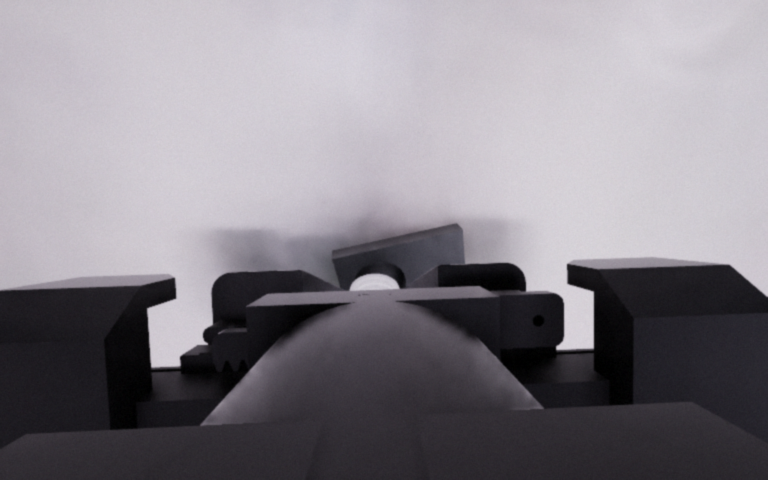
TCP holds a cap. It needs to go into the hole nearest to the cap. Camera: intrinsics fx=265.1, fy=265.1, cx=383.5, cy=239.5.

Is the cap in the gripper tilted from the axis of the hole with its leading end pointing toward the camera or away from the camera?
toward
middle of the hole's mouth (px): [379, 285]
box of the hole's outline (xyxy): [353, 261, 405, 306]
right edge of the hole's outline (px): [405, 280]
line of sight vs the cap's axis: 49.9°
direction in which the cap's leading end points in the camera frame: [-0.04, -0.63, 0.77]
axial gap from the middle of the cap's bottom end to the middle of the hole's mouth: 5 mm
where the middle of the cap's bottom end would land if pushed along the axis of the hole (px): [374, 285]
